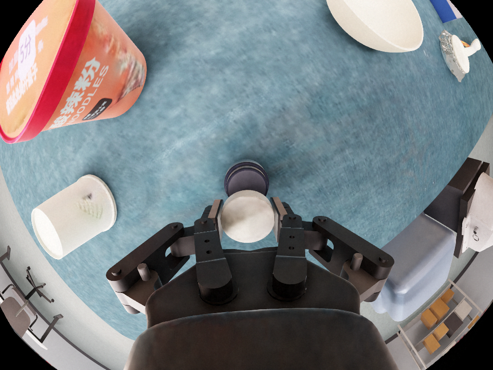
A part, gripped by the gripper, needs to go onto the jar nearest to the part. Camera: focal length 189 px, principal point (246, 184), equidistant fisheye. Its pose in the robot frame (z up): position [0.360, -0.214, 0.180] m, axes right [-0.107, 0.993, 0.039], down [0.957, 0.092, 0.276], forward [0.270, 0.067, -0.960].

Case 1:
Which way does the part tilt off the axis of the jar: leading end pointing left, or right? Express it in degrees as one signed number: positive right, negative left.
1

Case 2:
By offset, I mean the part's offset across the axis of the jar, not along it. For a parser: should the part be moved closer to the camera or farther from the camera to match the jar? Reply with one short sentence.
It should be moved closer to the camera.

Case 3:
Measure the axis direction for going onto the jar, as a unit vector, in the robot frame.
[0.00, 0.00, -1.00]

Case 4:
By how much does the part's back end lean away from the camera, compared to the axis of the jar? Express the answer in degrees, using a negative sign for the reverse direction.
4

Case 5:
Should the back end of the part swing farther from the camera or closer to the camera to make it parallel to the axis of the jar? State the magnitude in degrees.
4 deg closer

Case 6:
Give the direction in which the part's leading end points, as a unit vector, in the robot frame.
[-0.07, 0.01, -1.00]
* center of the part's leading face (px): (247, 213)
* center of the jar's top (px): (247, 188)
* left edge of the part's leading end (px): (222, 216)
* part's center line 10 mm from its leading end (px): (247, 219)
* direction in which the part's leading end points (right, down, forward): [-0.03, -0.34, 0.94]

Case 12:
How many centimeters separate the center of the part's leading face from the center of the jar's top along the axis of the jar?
Hard to tell from this far: about 0.00 to 1.60 cm. A closer look would settle it.
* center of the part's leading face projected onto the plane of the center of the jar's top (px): (246, 207)
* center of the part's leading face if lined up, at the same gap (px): (247, 193)
